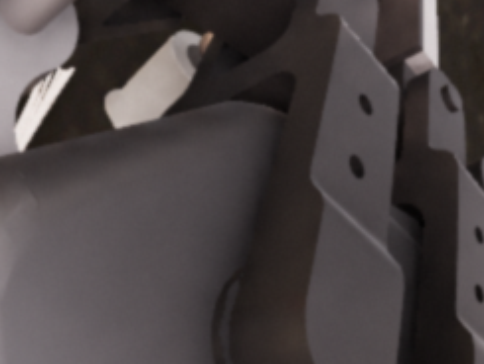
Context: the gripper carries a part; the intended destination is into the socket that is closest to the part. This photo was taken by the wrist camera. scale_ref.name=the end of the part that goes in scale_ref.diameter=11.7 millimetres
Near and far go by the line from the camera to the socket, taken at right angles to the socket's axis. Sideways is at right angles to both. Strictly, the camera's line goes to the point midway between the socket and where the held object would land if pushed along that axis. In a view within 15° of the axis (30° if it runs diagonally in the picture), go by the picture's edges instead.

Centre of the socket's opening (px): [205, 63]
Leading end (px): [212, 57]
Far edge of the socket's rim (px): [213, 55]
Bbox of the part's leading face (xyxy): [195, 37, 227, 77]
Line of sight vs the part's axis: 57.1 deg
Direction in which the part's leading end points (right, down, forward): [-0.75, 0.46, 0.48]
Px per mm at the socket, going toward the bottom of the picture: 3.9
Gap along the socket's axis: 2.4 mm
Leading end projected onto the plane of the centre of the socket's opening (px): [206, 63]
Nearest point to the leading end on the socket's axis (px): [211, 57]
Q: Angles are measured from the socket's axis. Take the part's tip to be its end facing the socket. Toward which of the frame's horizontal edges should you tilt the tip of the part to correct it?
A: Toward the bottom edge
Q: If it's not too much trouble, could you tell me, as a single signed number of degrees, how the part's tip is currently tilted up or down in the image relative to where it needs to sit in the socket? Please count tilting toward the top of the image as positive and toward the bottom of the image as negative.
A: +8.9°
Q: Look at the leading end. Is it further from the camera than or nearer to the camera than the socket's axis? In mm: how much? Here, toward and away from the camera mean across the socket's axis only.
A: 0.3 mm further
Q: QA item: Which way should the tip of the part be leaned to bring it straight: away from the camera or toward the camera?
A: The tip should be leaned 6.5° toward the camera.
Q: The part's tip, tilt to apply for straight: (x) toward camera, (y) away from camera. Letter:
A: x
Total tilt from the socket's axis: 11.1 deg
